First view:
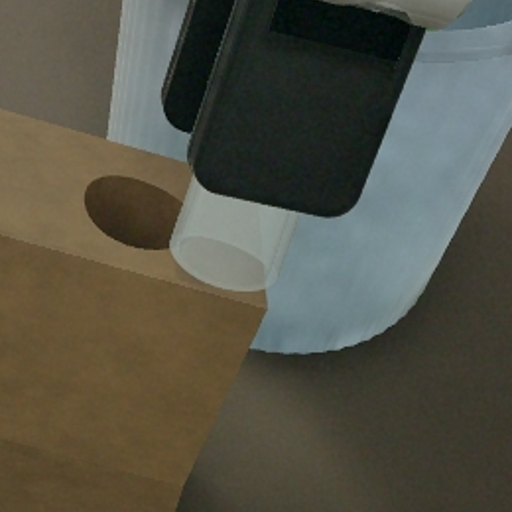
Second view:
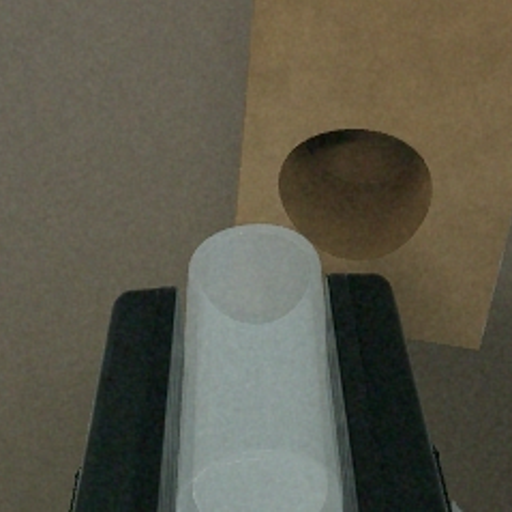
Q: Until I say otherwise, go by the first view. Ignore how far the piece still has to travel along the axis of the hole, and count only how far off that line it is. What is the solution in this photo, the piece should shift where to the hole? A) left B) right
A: A
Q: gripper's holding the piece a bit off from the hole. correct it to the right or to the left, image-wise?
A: to the left
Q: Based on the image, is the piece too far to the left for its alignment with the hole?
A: No
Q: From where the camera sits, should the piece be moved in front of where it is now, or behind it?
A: behind
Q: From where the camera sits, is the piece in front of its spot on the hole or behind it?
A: in front
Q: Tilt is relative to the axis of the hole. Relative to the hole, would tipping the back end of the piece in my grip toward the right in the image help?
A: Yes
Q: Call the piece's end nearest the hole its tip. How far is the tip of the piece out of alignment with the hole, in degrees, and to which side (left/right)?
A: 3 degrees, right
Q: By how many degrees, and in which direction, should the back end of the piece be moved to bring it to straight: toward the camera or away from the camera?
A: 9°, toward the camera
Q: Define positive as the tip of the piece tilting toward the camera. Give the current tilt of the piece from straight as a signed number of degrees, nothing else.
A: 9
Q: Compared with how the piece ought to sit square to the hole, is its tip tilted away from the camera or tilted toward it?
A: Toward it
